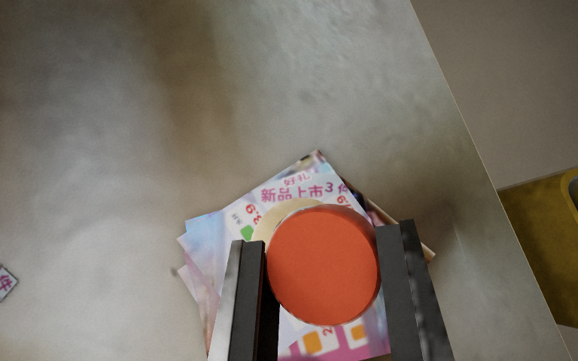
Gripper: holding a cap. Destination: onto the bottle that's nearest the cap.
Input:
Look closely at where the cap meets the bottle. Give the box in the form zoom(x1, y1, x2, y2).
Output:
zoom(260, 170, 450, 360)
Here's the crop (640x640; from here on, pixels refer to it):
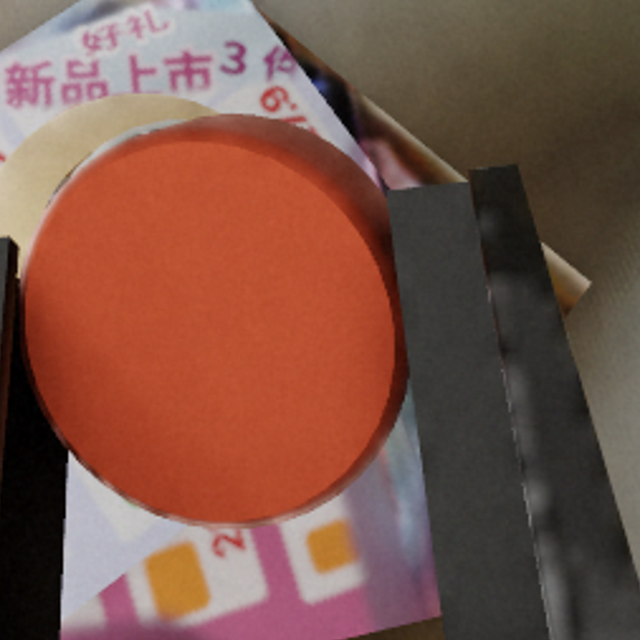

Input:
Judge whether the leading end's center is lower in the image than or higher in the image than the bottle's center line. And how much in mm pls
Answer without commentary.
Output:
3.3 mm lower

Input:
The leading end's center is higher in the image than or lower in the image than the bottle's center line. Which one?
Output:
lower

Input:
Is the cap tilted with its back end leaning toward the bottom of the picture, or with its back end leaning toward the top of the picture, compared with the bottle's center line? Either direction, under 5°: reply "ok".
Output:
down

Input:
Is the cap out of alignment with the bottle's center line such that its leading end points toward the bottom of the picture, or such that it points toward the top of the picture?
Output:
up

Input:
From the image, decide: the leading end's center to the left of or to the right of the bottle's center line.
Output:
right

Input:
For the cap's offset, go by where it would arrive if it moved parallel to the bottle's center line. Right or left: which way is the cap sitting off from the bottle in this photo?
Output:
right
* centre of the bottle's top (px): (185, 259)
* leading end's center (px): (237, 285)
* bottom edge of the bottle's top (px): (188, 410)
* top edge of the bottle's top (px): (183, 118)
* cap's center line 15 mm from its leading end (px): (210, 317)
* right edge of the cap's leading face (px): (417, 302)
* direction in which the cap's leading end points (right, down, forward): [0.31, 0.00, 0.95]
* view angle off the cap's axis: 17°

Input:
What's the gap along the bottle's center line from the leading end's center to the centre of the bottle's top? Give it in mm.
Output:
Hard to tell from nearly end-on: roughly 8 to 22 mm. A side view would settle it.
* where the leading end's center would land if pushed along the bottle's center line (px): (219, 286)
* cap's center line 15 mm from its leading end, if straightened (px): (267, 285)
